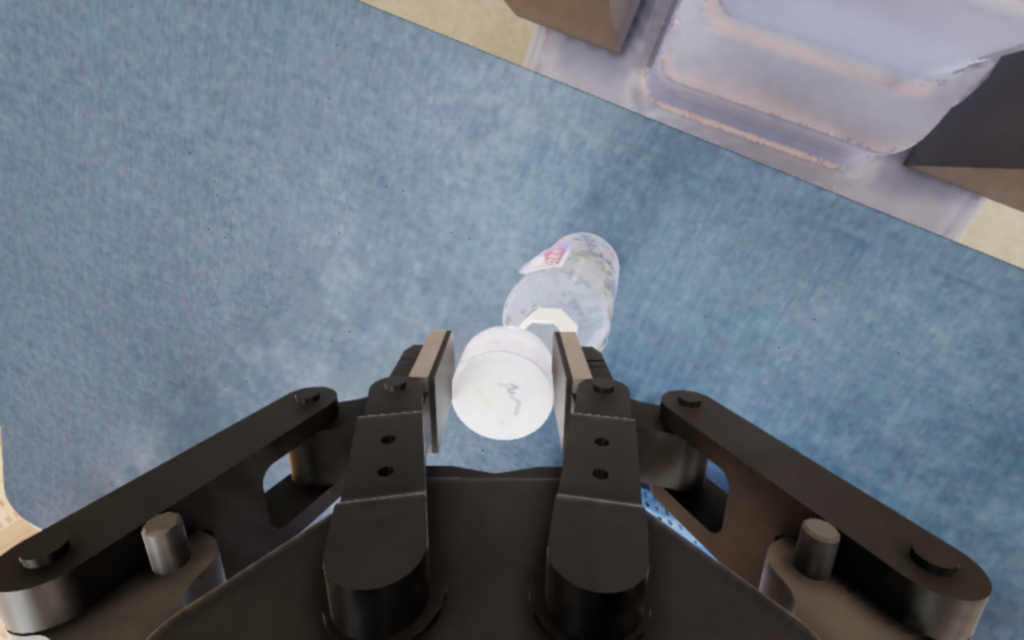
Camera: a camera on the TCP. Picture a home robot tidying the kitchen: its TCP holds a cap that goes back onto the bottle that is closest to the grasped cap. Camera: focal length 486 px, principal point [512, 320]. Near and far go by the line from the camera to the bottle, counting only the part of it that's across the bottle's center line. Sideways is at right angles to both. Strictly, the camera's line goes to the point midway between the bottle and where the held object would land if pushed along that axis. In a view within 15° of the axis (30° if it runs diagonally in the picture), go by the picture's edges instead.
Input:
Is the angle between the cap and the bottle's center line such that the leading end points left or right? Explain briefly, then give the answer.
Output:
Leading end at [507, 367]
20 mm back along its center line: [501, 396]
If it were straight, that would be at [492, 391]
The difference has a component of 10.4 px right
At about 3.14 px/mm, that's 10.4 / 3.14 = 3.3 mm
Its rear end leans asin(3.3 / 20) = 9° that way, so its leading end points left
Final answer: Left

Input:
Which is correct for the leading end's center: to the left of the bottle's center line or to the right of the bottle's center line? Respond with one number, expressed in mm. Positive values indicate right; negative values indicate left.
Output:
-8.3

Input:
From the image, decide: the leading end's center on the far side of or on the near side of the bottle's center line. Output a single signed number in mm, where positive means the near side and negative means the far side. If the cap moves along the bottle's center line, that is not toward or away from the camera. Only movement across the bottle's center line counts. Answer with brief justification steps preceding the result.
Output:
Leading end at [507, 367], bottle at [542, 348]
Gap along the axis ≈ 40.3 mm
Pushed straight on, it lands at [530, 329]
Its miss has a component of 10.1 px to the near side
Scale that way ≈ 2.12 px/mm
Offset = 10.1 / 2.12 = 4.8 mm
Final answer: 4.8
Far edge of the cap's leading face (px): [488, 402]
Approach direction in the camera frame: [0.24, -0.31, 0.92]
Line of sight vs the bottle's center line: 24°
